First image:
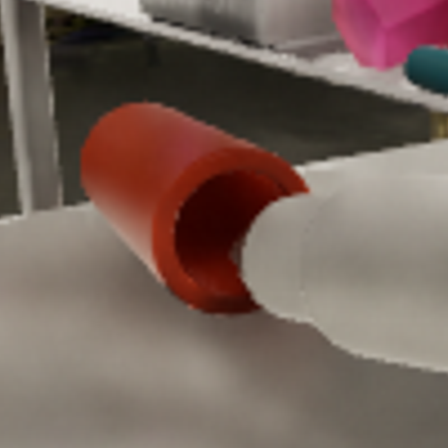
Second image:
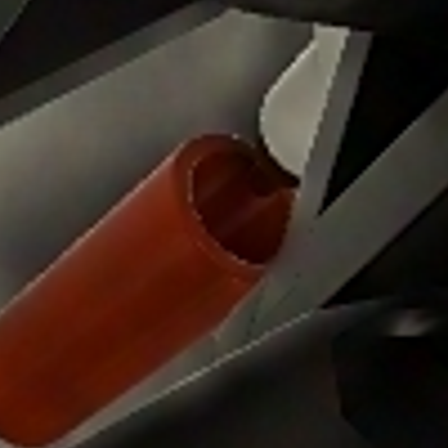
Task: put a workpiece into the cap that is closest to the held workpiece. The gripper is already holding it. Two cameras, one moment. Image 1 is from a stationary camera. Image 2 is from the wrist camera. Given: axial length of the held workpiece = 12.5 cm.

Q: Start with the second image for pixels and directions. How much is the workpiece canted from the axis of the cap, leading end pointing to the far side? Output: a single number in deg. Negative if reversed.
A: +12
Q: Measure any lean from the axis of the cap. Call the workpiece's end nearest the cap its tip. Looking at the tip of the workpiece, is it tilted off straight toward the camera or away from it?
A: Away
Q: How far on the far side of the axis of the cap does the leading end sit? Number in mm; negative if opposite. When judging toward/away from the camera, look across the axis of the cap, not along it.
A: +1
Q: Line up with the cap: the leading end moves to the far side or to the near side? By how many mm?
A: 1 mm to the near side
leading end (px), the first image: [235, 250]
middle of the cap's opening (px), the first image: [236, 234]
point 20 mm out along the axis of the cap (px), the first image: [308, 286]
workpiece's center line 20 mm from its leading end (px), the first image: [340, 261]
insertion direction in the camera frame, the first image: [-0.17, -0.33, 0.93]
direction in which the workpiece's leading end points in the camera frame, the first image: [-0.31, -0.15, 0.94]
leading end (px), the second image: [250, 194]
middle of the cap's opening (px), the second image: [243, 205]
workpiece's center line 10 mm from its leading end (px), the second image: [300, 143]
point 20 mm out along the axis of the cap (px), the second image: [380, 94]
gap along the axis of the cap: 0 mm
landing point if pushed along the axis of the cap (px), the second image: [248, 195]
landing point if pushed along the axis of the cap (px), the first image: [234, 249]
